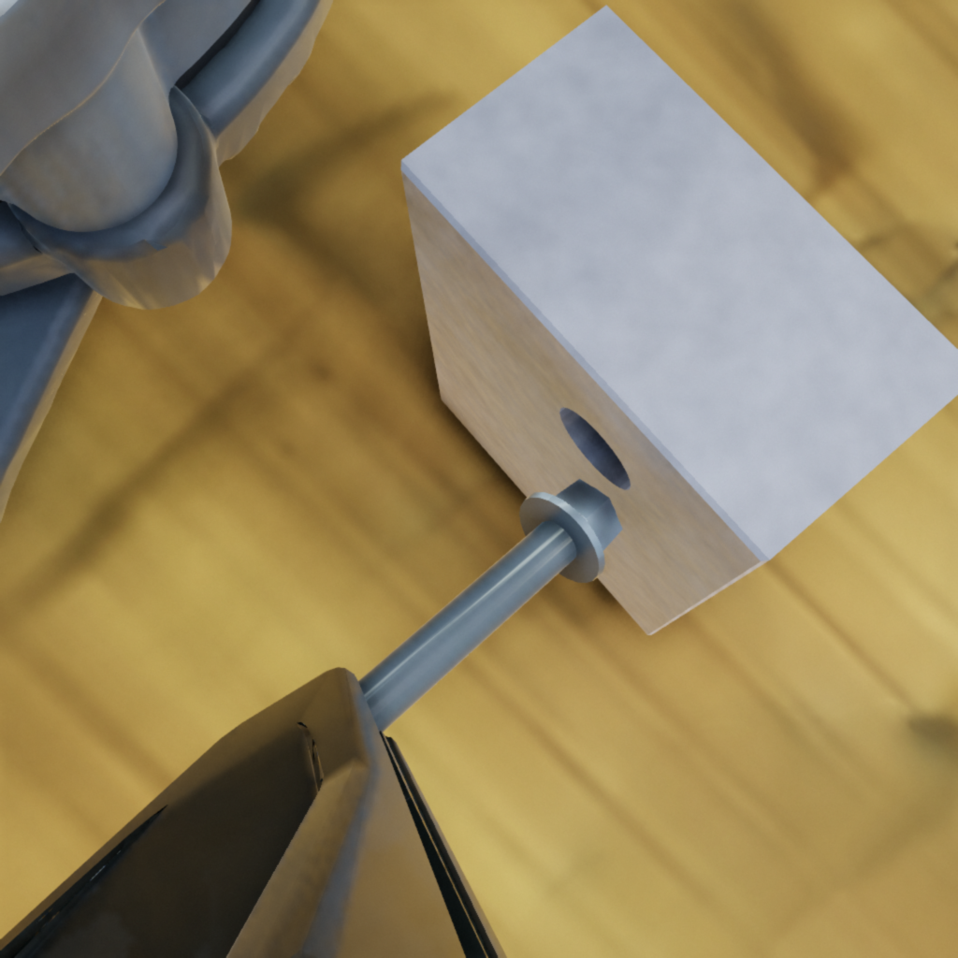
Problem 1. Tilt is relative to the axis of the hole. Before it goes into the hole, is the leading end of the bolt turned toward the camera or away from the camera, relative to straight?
away
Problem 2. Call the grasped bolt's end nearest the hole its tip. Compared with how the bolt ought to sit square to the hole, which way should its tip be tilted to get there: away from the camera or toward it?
Toward it
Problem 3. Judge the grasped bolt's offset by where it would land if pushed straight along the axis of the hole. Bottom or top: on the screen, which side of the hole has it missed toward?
bottom
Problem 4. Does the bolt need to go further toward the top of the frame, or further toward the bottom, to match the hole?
Further toward the top
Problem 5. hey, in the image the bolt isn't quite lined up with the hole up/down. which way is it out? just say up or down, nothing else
down
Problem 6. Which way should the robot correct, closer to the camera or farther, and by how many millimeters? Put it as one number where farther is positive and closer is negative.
+9 mm
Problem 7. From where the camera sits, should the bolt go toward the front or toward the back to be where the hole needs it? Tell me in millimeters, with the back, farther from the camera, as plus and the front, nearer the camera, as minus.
+9 mm
